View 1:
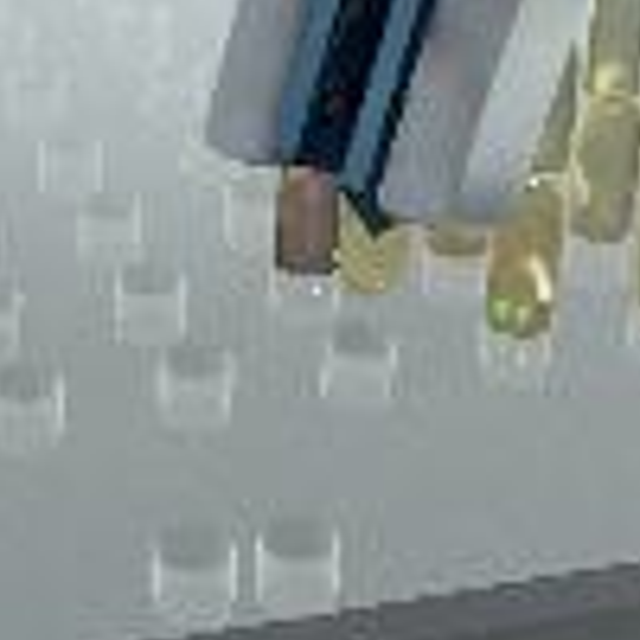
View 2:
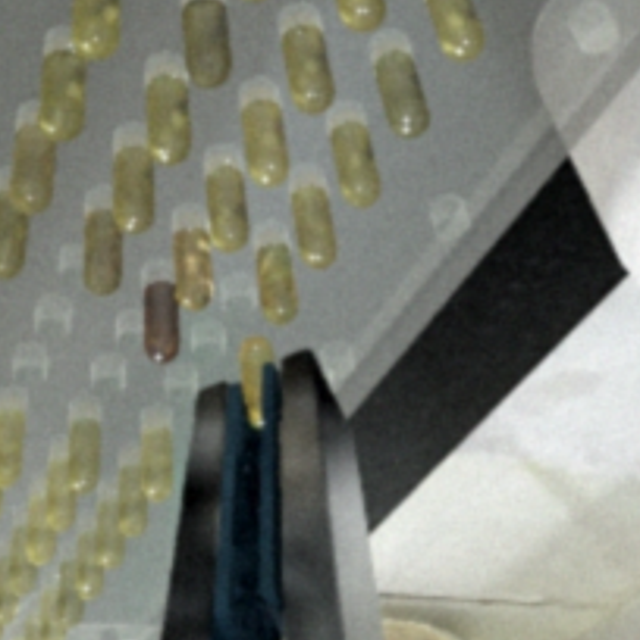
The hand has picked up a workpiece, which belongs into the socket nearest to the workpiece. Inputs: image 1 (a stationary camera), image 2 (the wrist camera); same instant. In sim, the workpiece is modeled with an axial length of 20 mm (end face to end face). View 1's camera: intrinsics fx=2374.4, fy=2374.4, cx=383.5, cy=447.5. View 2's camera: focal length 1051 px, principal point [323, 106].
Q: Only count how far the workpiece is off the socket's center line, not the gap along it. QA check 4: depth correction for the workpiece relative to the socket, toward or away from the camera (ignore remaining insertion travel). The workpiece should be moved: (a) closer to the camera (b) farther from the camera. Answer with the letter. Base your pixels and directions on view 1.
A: b
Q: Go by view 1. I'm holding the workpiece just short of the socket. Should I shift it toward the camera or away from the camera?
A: I should shift it away from the camera.
